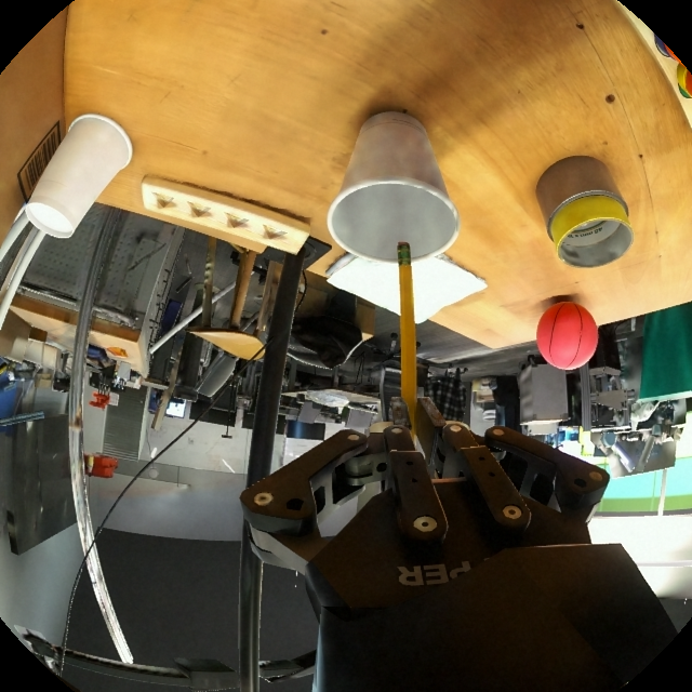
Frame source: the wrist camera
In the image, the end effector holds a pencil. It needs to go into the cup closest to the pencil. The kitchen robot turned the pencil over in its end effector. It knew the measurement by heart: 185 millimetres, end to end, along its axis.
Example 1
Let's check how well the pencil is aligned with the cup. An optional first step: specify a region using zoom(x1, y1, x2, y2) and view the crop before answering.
zoom(300, 90, 560, 350)
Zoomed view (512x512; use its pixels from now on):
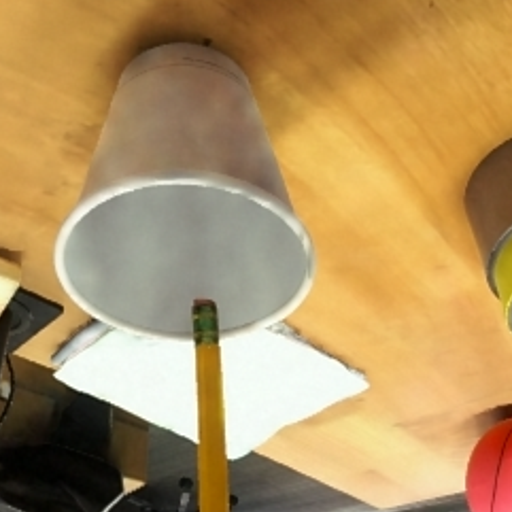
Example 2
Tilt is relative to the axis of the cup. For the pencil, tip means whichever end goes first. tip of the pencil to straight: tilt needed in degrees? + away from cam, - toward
+6°
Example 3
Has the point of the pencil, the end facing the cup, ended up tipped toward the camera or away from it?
Toward the camera
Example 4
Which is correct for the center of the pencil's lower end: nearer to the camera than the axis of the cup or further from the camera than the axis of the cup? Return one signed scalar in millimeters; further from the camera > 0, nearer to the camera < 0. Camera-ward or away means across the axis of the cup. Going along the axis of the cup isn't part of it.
3.4
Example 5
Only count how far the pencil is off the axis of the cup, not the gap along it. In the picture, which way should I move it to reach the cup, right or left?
left
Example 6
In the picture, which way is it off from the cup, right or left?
right
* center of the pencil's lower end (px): [203, 299]
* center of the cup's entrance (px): [184, 273]
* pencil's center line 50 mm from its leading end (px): [211, 441]
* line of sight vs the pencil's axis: 59°
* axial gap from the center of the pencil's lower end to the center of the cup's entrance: 8.2 mm
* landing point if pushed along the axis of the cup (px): [204, 280]
